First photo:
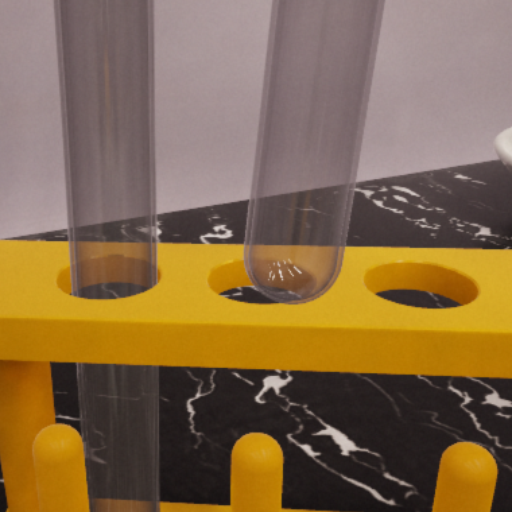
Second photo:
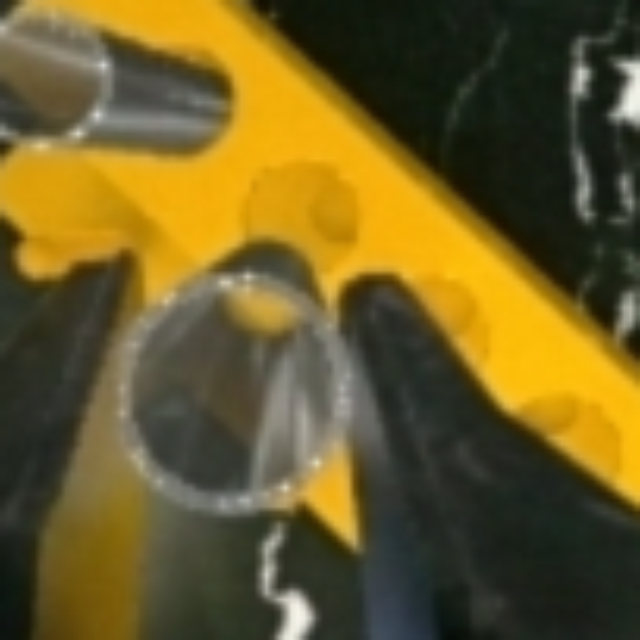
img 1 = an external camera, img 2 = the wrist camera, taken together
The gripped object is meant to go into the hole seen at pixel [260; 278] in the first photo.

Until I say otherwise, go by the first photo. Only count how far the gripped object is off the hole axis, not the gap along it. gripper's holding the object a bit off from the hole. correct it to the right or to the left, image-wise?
to the left
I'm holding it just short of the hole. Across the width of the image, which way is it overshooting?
To the right.
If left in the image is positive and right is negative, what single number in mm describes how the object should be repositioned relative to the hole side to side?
+5 mm
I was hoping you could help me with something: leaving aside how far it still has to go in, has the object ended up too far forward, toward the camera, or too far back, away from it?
forward
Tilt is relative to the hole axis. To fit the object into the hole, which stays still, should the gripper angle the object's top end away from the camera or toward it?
Angle the top end 5.4 degrees toward the camera.
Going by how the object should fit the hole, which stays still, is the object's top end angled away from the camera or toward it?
The top end is angled 5.4 degrees away from the camera.
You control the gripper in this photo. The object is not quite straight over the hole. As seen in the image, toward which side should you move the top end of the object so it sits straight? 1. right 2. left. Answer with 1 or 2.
2
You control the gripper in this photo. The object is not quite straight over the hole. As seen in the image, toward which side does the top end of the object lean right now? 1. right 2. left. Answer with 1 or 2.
1
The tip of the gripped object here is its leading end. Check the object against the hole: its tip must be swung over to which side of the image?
Right
